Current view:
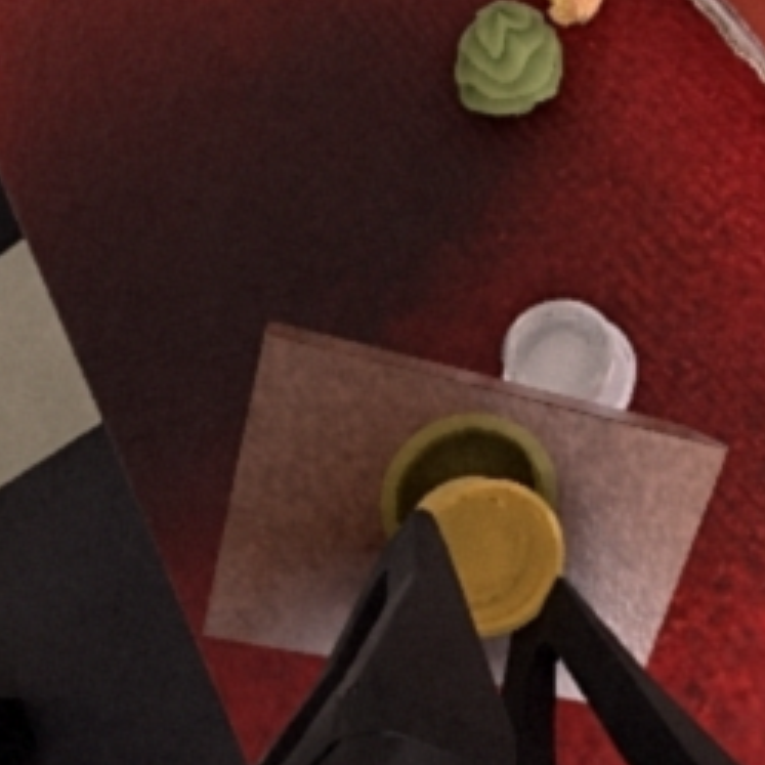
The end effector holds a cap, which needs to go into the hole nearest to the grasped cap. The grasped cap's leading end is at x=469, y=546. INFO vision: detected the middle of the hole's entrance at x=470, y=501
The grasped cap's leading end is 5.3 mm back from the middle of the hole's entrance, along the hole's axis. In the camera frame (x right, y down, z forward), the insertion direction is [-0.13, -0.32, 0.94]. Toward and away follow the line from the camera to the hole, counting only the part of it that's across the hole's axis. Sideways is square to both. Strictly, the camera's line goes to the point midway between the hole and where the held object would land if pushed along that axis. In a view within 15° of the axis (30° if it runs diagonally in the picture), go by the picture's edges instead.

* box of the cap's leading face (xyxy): [400, 476, 534, 613]
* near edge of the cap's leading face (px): x=434, y=487
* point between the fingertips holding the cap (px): x=476, y=562
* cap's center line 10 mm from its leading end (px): x=484, y=556
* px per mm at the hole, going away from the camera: 4.4
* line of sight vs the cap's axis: 22°
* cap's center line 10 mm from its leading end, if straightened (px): x=478, y=563
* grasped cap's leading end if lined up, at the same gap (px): x=475, y=509
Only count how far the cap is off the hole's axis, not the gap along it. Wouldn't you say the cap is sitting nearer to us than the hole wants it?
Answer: No
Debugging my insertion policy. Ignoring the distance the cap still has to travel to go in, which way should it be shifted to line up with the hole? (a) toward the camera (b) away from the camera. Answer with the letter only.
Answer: a
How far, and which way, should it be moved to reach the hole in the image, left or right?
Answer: 5.0 mm right
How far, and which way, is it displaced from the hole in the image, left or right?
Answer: 5.0 mm left
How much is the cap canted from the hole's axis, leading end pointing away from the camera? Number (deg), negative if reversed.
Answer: 3
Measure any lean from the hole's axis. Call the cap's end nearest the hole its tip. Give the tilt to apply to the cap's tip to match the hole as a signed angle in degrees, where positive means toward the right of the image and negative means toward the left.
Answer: +10°
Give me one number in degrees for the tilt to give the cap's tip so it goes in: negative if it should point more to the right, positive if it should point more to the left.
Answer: -10°
